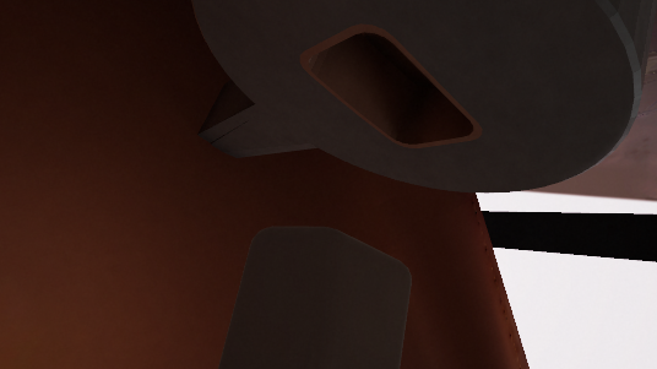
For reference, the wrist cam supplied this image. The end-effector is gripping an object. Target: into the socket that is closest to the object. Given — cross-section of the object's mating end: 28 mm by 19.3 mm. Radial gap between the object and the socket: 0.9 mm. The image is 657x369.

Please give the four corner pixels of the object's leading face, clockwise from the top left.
[254, 221], [332, 221], [415, 263], [343, 258]
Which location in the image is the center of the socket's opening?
[390, 98]
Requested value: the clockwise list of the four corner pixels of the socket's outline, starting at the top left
[298, 62], [374, 25], [482, 133], [401, 146]
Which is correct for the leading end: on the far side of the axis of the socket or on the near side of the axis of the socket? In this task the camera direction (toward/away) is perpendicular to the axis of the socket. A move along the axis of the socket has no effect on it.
Far side
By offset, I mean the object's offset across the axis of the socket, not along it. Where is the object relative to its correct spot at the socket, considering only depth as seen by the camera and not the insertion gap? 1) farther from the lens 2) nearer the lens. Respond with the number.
1
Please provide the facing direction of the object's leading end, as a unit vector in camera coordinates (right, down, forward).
[0.18, -0.94, 0.30]
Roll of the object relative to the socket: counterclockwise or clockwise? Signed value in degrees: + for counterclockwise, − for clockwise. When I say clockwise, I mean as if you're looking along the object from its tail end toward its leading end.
-13
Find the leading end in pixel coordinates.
[339, 243]
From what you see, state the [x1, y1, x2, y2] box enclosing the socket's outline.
[298, 25, 482, 146]
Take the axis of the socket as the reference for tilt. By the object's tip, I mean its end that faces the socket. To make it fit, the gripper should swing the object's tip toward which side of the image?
Right
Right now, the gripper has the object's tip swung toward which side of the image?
Left
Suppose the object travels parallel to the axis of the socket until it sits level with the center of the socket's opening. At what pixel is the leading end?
[388, 115]
